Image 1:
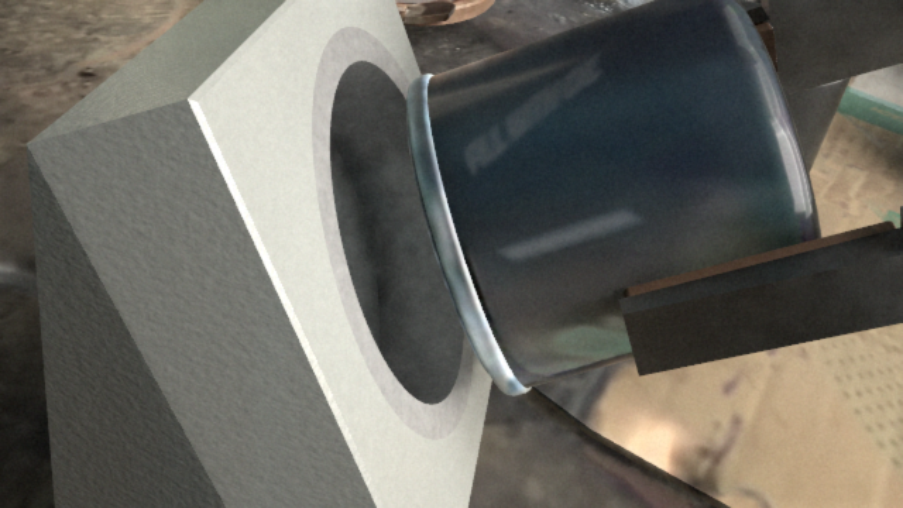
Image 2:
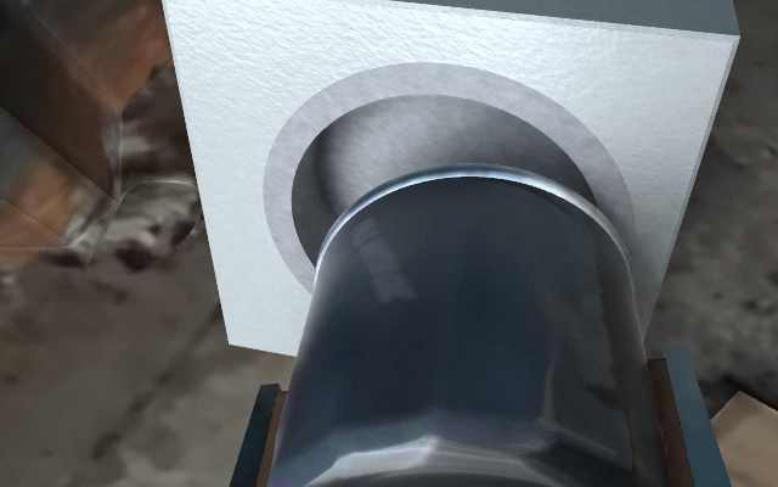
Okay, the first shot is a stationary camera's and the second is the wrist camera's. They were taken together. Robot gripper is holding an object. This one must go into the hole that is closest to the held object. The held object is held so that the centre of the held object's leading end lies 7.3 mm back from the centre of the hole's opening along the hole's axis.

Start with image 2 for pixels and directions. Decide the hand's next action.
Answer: Tilt the object's rear end 7 deg to the left and 3 deg away from the viewer, pivoting on its leading end. Move the object 10 mm to the left and 7 mm toward the viewer. Then slide it straight in.
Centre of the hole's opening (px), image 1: (405, 231)
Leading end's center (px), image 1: (459, 238)
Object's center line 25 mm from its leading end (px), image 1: (576, 202)
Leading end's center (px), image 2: (471, 288)
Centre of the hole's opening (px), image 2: (440, 232)
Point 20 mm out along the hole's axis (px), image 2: (422, 295)
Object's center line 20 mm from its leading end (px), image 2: (469, 356)
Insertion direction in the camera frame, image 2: [0.23, -0.64, 0.74]
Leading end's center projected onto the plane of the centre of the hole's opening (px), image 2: (476, 266)
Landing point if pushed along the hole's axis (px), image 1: (426, 246)
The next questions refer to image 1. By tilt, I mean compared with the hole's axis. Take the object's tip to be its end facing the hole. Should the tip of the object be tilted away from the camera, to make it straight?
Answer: Yes
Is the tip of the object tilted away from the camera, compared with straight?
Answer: No
